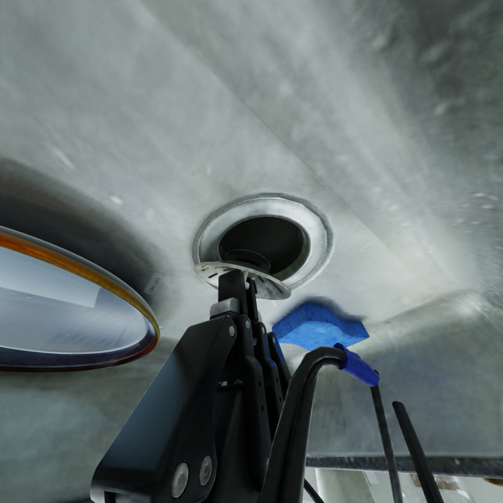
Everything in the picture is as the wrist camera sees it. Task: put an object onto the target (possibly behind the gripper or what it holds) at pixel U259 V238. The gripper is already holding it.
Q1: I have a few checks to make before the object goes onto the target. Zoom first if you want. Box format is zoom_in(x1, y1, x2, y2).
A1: zoom_in(170, 140, 360, 330)
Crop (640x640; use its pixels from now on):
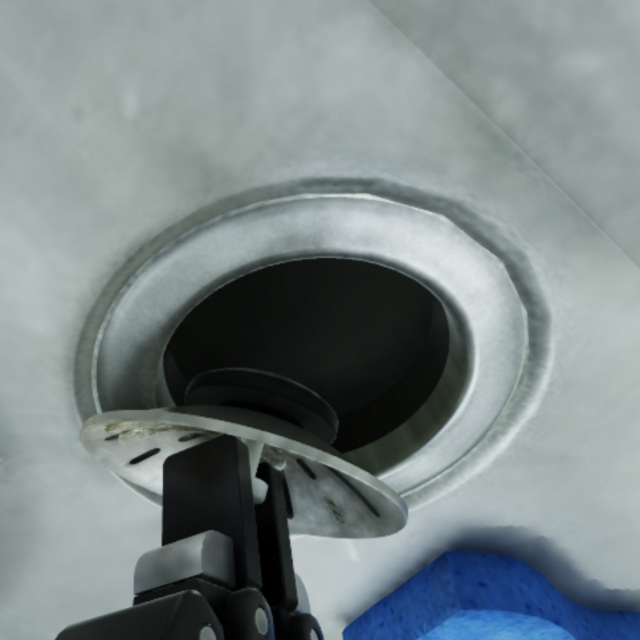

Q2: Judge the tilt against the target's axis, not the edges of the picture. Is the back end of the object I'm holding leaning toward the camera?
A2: No.

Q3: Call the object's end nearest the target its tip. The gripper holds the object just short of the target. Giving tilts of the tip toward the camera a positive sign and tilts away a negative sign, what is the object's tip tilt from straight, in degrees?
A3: +20°

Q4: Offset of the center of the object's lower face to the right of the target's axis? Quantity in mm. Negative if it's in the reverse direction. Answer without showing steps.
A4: -13

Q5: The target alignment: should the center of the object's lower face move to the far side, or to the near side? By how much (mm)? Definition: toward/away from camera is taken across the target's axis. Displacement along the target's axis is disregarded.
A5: far side, 2 mm

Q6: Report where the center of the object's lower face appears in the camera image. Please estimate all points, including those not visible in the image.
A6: (265, 398)

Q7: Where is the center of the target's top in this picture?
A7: (300, 332)

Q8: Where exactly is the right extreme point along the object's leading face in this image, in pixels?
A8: (333, 411)

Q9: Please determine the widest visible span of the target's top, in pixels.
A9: 265 px

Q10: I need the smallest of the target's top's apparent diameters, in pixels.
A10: 212 px

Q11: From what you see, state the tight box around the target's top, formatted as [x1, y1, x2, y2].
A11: [167, 207, 431, 422]

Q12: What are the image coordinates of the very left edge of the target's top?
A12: (171, 349)

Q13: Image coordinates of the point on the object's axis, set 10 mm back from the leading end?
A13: (256, 431)

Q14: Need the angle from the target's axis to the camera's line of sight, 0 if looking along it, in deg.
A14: 38 degrees

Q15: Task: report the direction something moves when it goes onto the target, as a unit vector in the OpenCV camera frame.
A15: [-0.07, -0.66, 0.75]

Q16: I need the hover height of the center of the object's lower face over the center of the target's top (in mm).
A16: 30 mm

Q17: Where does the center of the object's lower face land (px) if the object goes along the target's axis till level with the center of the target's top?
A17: (259, 332)

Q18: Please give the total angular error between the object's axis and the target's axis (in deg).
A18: 28 degrees
